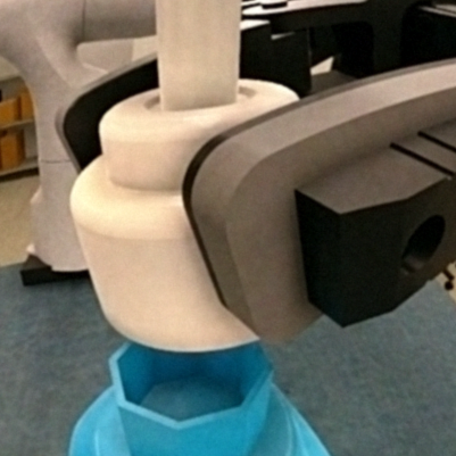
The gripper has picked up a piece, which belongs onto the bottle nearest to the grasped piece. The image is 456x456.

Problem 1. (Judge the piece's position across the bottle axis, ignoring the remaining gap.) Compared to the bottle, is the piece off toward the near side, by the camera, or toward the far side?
Toward the far side, 2.5 mm.
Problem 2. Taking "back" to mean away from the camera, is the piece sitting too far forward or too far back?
too far back
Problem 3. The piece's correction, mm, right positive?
-3.5 mm
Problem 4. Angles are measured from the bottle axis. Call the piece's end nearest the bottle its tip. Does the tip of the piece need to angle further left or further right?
Further left
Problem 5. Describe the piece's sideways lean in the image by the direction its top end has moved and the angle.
Left, 8°
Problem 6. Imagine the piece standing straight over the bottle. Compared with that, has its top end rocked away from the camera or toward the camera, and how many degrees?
Toward the camera, 7 degrees.
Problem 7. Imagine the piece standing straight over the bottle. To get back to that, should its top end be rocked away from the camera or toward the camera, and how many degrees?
Away from the camera, 7 degrees.
